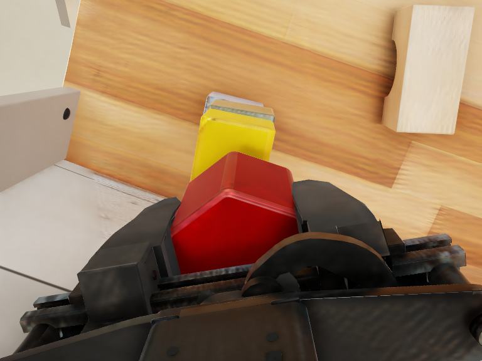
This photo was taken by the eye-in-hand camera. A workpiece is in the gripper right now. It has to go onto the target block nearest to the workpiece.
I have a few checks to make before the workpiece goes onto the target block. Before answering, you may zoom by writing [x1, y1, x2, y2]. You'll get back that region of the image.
[130, 60, 390, 320]
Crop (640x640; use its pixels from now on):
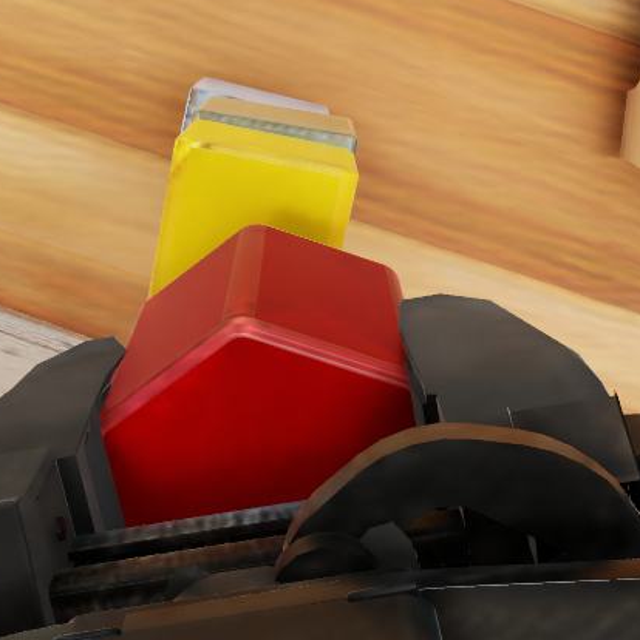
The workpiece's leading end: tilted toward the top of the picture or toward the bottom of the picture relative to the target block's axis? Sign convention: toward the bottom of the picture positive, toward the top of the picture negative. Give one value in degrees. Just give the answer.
-3
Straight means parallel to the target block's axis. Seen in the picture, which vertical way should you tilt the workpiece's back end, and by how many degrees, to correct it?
Up, 3°
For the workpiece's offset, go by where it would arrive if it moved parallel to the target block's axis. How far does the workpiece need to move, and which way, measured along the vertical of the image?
12.9 mm toward the top
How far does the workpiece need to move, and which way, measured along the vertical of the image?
12.9 mm toward the top
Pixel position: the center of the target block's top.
[249, 246]
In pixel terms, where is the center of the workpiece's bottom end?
[279, 359]
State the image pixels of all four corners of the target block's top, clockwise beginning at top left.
[176, 135], [358, 172], [318, 352], [145, 317]
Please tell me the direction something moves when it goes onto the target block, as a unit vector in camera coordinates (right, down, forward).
[0.04, -0.26, 0.96]
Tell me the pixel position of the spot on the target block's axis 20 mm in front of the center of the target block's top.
[241, 277]
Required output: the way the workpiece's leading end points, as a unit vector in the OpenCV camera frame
[0.03, -0.32, 0.95]
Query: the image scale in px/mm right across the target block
6.3
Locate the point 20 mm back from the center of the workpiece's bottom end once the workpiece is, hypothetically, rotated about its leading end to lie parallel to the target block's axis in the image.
[274, 409]
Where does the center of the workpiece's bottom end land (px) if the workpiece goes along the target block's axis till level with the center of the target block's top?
[282, 325]
